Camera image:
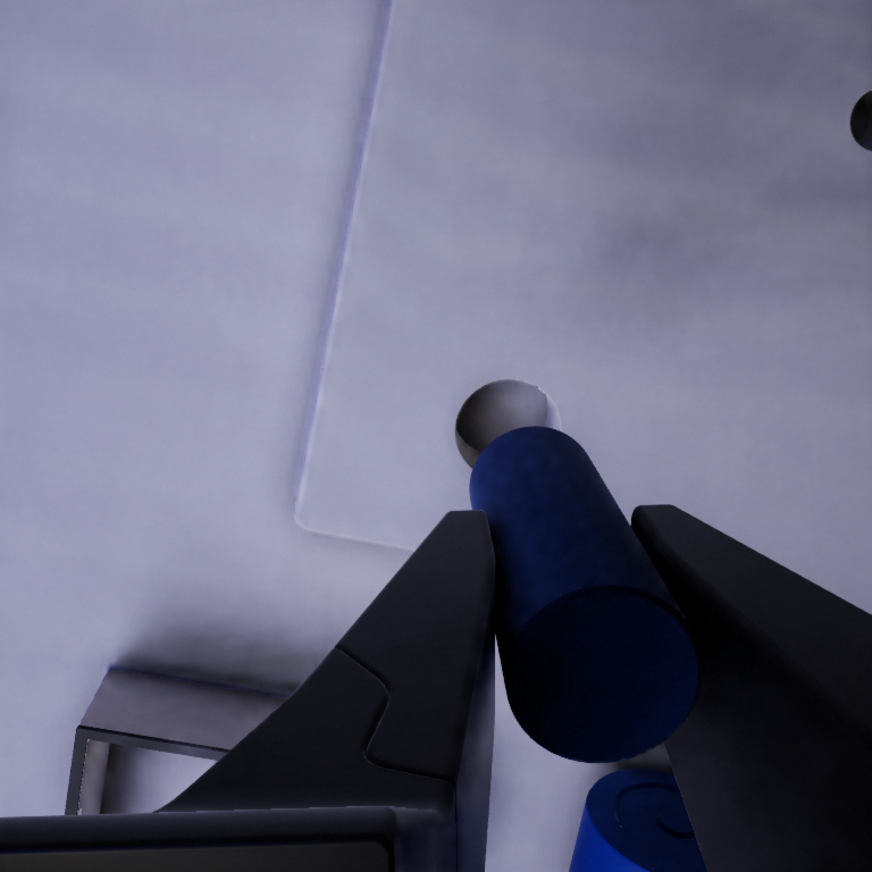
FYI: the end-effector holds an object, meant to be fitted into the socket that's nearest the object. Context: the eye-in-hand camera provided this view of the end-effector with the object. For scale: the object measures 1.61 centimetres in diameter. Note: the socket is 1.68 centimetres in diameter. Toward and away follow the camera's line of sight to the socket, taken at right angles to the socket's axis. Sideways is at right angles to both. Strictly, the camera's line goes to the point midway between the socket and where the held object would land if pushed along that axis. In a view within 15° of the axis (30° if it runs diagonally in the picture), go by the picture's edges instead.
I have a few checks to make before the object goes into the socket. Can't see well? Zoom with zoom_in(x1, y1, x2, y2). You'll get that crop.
zoom_in(290, 340, 790, 840)
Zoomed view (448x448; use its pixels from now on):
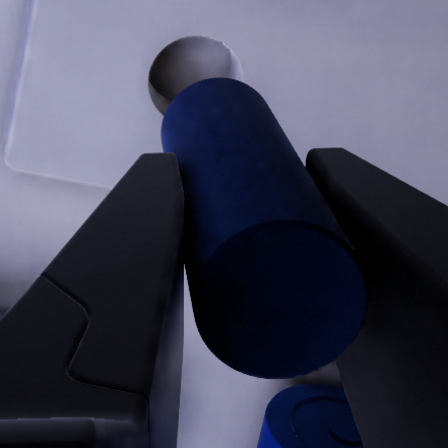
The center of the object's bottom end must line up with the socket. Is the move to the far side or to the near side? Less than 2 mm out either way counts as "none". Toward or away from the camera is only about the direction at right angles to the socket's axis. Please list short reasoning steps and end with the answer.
Leading end at (217, 131), socket at (195, 81)
Gap along the axis ≈ 35.0 mm
Pushed straight in, it lands at (192, 67)
Its miss has a component of 14.9 px to the near side
Scale that way ≈ 5.34 px/mm
Offset = 14.9 / 5.34 = 2.8 mm
Answer: far side
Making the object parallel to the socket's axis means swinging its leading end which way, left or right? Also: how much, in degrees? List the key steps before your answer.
Leading end at (217, 131)
30 mm back along its center line: (249, 217)
If it were straight, that would be at (252, 220)
The difference has a component of 1.3 px left
At about 9.06 px/mm, that's 1.3 / 9.06 = 0.1 mm
Its tail end leans asin(0.1 / 30) = 0° that way
Answer: 0°
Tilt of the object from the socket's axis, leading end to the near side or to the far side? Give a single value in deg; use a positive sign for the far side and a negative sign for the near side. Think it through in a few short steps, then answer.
Leading end at (217, 131)
30 mm back along its center line: (249, 217)
If it were straight, that would be at (252, 220)
The difference has a component of 3.2 px to the near side
At about 8.23 px/mm, that's 3.2 / 8.23 = 0.4 mm
Its tail end leans asin(0.4 / 30) = 1° that way, so its leading end points to the far side
Answer: 1
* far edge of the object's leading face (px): (236, 180)
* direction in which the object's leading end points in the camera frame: [-0.03, -0.27, 0.96]
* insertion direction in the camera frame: [-0.04, -0.28, 0.96]
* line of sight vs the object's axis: 20°
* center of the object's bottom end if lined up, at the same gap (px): (221, 149)
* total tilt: 1°
